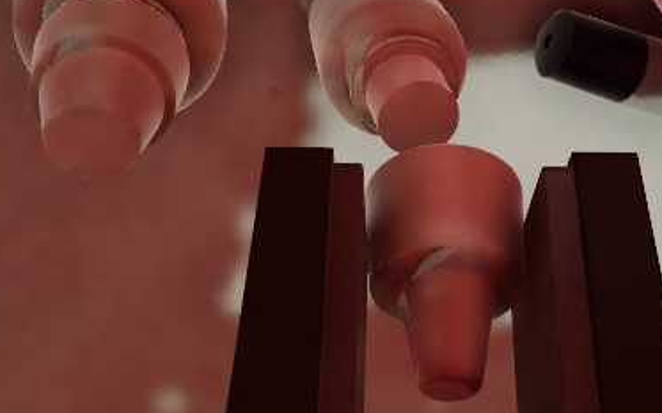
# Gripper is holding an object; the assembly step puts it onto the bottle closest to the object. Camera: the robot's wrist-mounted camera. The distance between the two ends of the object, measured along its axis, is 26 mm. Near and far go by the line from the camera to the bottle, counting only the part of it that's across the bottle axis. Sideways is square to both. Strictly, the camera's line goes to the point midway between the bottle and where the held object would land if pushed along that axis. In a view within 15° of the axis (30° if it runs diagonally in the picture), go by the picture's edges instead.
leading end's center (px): (443, 193)
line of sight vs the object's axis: 51°
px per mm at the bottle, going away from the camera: 5.7
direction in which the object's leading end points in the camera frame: [-0.02, -0.76, 0.65]
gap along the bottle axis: 28.5 mm
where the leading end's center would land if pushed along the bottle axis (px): (400, 97)
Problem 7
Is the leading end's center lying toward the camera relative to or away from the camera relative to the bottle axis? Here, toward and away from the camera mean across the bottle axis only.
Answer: toward
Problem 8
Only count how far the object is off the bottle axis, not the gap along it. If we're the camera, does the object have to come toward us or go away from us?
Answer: away from us
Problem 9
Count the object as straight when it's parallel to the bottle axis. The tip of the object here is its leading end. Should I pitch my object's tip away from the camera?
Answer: Yes.
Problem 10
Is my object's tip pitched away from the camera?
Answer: No.
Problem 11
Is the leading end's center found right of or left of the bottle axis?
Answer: left
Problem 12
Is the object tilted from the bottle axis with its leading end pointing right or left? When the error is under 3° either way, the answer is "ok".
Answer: right
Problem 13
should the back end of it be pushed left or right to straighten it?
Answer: right
